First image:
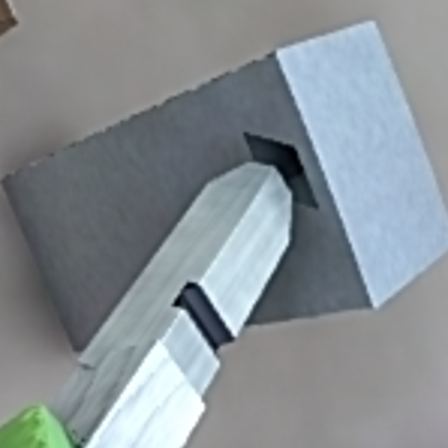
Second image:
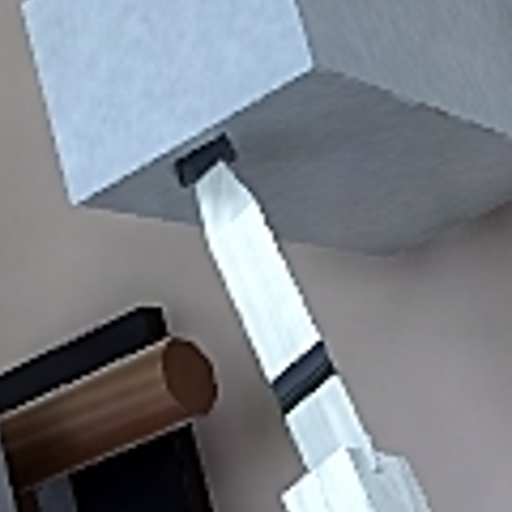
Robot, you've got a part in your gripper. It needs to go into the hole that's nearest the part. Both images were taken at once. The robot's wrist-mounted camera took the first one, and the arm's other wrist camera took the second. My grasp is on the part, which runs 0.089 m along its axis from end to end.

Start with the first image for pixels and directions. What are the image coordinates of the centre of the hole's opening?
(280, 169)

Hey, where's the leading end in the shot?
(270, 178)

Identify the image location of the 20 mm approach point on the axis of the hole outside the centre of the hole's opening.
(212, 204)

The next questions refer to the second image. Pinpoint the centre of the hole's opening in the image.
(203, 161)

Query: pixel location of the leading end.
(211, 180)

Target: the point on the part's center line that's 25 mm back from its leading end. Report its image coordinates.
(268, 304)

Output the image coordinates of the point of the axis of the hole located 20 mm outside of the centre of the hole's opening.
(235, 280)

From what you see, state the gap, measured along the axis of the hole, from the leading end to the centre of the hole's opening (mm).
3.4

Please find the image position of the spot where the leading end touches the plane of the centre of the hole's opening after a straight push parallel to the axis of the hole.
(206, 160)

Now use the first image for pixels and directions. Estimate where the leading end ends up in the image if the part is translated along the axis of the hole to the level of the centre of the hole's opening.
(281, 172)

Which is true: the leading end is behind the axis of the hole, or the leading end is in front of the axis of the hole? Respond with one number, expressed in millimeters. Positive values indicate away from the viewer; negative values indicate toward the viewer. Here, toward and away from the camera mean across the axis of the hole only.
0.2

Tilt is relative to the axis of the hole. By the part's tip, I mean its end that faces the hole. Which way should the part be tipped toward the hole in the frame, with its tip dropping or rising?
dropping

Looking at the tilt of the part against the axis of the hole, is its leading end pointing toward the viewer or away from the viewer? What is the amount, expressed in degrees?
8 degrees away

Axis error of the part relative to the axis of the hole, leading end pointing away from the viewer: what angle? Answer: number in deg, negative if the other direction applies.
8

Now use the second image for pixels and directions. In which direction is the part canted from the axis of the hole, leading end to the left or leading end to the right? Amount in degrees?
7 degrees left
